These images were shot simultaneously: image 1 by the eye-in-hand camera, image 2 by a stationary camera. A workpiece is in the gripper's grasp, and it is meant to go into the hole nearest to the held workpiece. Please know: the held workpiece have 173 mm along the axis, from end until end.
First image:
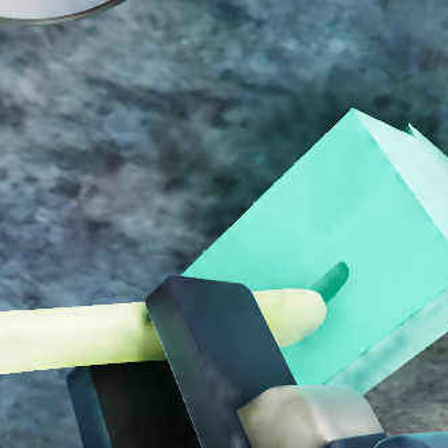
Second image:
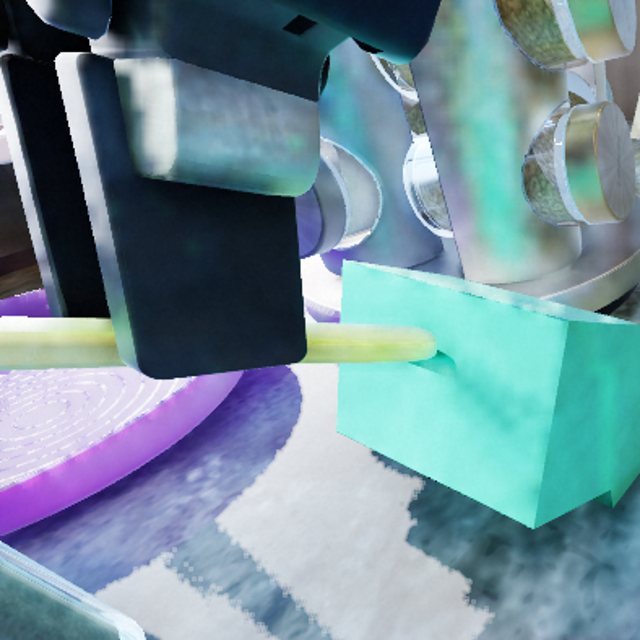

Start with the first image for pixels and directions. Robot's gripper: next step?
Tilt the workpiece's rear end 3 degrees towards the camera, pivoting on its leading end. Move the workpiece 6 mm up in the image and 1 mm away from the camera. Then push it straight in.
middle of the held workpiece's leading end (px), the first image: [312, 321]
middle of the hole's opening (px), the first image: [316, 296]
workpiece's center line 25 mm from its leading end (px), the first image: [243, 328]
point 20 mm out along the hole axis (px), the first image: [268, 296]
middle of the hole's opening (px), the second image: [424, 356]
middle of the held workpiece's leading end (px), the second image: [424, 338]
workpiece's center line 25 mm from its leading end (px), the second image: [329, 340]
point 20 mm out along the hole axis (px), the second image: [351, 358]
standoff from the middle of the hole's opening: 3 mm
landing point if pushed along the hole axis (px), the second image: [433, 338]
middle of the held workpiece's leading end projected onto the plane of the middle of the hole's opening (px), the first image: [318, 321]
